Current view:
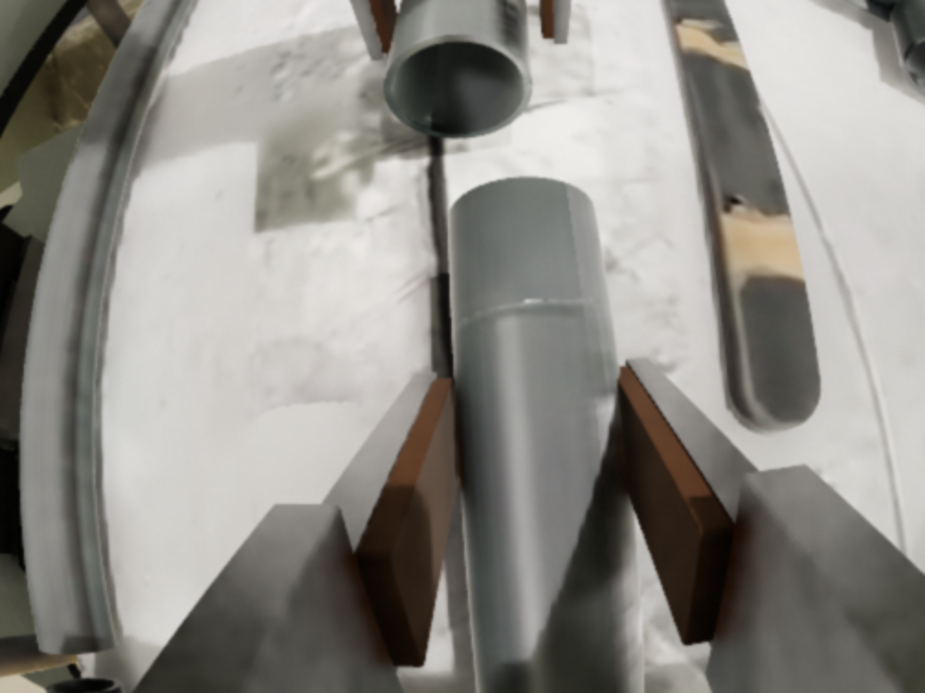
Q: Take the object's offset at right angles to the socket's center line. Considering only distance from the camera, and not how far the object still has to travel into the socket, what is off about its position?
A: It is too close to the camera
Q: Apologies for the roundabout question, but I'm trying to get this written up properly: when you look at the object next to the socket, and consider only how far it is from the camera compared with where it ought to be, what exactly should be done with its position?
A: Move it farther from the camera
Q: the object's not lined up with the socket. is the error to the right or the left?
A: to the right
